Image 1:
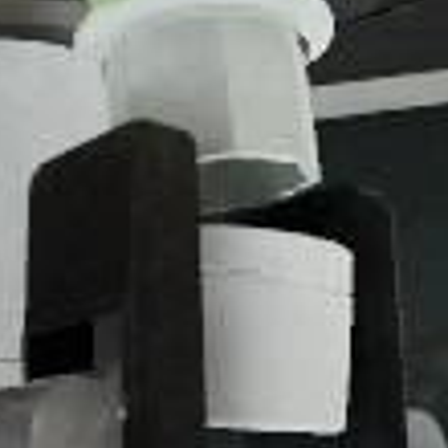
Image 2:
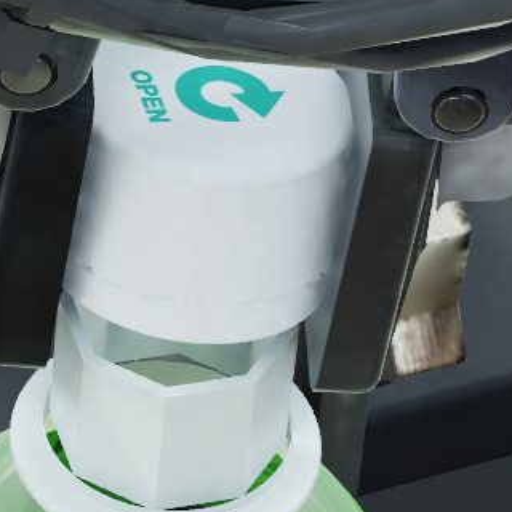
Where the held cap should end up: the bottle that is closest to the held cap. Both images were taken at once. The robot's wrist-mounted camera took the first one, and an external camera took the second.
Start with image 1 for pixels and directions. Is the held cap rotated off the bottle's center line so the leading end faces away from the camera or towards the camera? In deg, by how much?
2° towards
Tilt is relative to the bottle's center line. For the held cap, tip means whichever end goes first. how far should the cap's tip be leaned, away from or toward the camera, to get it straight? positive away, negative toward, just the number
+2°
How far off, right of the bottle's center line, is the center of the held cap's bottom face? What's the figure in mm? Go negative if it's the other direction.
-0.1
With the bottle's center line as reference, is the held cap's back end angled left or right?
left
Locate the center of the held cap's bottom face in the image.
(223, 248)
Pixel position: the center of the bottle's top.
(219, 186)
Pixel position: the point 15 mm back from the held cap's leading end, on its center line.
(216, 377)
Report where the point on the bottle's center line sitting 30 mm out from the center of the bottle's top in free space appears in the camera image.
(243, 442)
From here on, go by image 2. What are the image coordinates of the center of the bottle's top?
(179, 312)
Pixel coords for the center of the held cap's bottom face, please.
(184, 258)
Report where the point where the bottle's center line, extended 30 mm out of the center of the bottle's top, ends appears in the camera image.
(200, 96)
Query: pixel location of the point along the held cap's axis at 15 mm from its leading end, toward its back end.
(205, 138)
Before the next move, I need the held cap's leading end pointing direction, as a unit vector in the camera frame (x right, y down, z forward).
[-0.11, 0.80, 0.59]
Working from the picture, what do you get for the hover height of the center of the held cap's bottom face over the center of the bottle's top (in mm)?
7.5
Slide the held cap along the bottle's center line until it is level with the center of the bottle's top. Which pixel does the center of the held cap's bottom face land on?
(179, 311)
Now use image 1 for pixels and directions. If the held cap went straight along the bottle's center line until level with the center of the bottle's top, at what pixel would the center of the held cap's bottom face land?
(217, 186)
